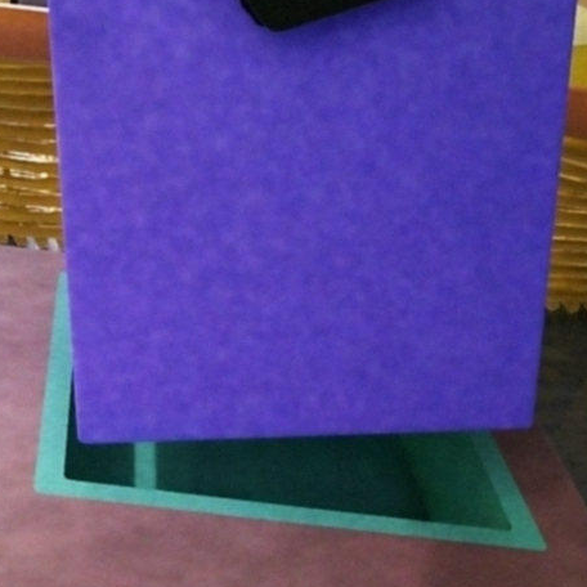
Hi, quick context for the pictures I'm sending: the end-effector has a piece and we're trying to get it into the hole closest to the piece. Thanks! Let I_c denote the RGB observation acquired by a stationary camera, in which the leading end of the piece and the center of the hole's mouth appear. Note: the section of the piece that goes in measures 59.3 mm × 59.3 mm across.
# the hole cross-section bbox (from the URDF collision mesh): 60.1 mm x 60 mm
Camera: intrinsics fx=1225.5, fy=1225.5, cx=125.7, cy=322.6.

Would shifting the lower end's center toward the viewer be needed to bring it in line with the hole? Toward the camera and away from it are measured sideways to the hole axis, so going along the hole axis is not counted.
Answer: yes
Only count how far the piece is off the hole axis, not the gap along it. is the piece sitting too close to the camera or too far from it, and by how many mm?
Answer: too far from the camera, 2.9 mm
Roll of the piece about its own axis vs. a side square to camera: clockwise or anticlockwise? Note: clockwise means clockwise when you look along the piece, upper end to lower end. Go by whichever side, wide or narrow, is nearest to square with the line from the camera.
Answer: anticlockwise
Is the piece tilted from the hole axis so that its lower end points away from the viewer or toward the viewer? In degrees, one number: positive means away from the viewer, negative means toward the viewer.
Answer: -1
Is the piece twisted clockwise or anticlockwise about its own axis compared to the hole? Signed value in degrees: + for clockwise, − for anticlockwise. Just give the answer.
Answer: 1
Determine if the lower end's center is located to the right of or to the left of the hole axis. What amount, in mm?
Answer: right, 0.4 mm
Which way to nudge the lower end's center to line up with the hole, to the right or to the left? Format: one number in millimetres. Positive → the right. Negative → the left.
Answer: -0.4
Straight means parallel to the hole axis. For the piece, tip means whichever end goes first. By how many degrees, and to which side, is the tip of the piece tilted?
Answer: 11° to the right
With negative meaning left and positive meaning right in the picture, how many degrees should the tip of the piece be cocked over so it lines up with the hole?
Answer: -11°
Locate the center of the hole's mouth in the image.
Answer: (267, 390)
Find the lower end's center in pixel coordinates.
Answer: (281, 343)
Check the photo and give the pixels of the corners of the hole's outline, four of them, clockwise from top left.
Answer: (79, 282), (418, 324), (514, 531), (62, 480)
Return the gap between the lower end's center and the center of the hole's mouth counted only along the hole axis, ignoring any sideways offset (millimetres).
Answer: 6.9 mm
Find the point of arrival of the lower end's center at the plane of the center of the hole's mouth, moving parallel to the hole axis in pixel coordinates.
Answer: (272, 382)
